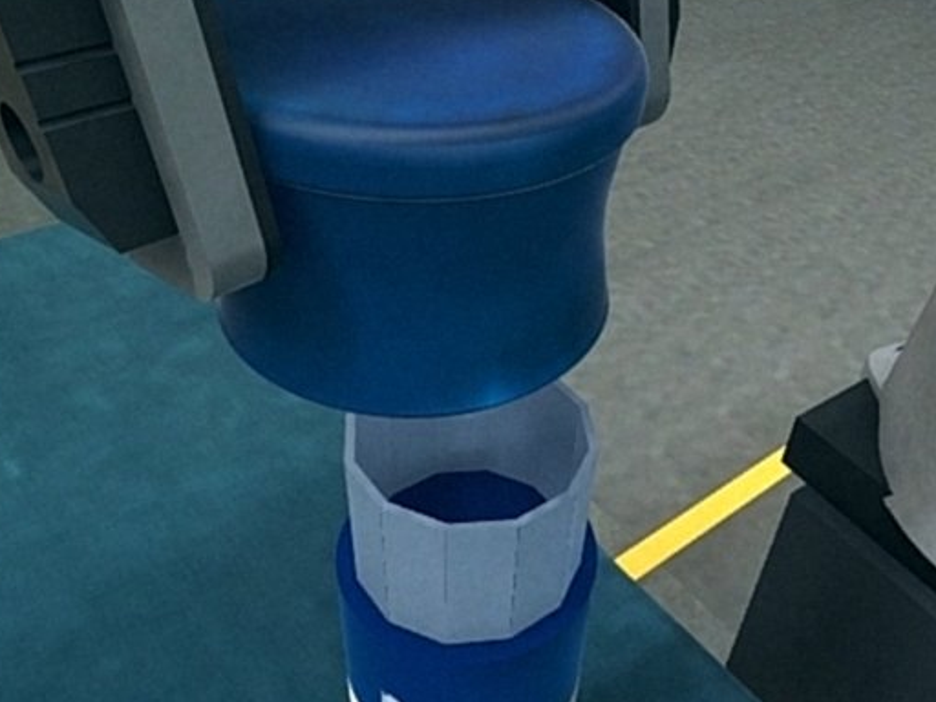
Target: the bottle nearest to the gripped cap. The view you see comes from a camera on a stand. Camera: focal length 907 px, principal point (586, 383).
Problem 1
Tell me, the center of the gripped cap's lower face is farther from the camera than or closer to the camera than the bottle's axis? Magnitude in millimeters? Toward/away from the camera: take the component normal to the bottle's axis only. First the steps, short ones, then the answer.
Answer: Bottom at (419, 289), bottle at (472, 432)
Gap along the axis ≈ 34.1 mm
Pushed straight on, it lands at (424, 475)
Its miss has a component of 42.8 px closer to the camera
Scale that way ≈ 4.78 px/mm
Offset = 42.8 / 4.78 = 9.0 mm
Answer: 9.0 mm closer
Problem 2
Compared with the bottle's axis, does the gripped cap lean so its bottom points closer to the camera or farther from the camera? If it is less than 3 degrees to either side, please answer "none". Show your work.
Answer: If it were straight, the gripped cap would be seen about 54° from end-on
It's seen about 54° from end-on
Its tail end leans 54 - 54 = 0°
Answer: none
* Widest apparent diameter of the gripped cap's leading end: 390 px
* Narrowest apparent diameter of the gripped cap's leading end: 229 px
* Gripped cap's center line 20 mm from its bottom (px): (414, 139)
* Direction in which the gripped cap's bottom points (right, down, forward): [-0.10, 0.75, 0.66]
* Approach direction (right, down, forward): [-0.10, 0.74, 0.66]
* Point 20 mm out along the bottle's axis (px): (474, 333)
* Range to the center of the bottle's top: 14.3 cm
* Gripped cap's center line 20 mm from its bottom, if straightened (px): (416, 139)
